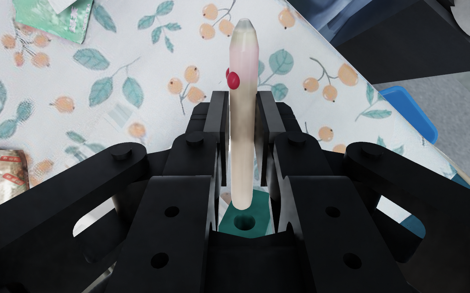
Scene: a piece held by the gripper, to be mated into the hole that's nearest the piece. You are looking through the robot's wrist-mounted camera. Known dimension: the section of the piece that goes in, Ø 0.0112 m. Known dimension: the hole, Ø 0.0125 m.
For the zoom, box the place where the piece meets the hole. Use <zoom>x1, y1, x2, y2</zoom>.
<zoom>190, 140, 320, 270</zoom>
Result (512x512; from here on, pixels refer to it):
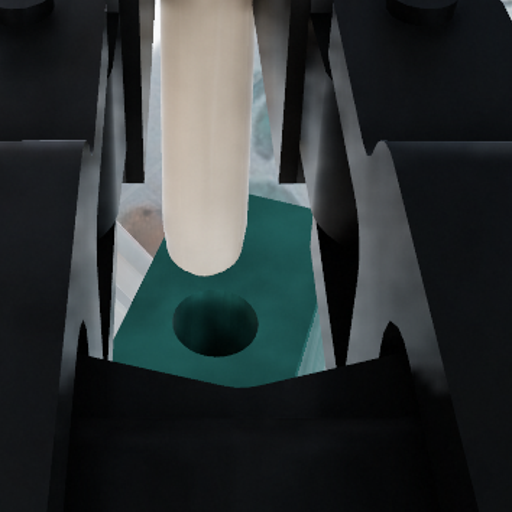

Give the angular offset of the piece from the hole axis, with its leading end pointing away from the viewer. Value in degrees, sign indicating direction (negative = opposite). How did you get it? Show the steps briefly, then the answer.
If it were straight, the piece would be seen about 44° from end-on
It's seen about 45° from end-on
Its back end leans 45 - 44 = 1° away from the viewer, so its leading end points toward the viewer
So: -1

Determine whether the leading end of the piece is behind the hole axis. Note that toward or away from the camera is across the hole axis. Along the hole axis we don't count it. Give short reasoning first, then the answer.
Leading end at (204, 263), hole at (215, 322)
Gap along the axis ≈ 13.5 mm
Pushed straight in, it lands at (202, 330)
Its miss has a component of 8.4 px toward the viewer
Scale that way ≈ 5.41 px/mm
Offset = 8.4 / 5.41 = 1.6 mm
So: no
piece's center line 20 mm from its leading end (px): (205, 149)
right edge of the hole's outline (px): (258, 324)
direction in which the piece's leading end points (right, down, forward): [0.00, 0.84, 0.54]
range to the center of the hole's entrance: 15.5 cm
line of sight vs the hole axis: 41 degrees
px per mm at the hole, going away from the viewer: 5.4
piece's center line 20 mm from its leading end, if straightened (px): (207, 150)
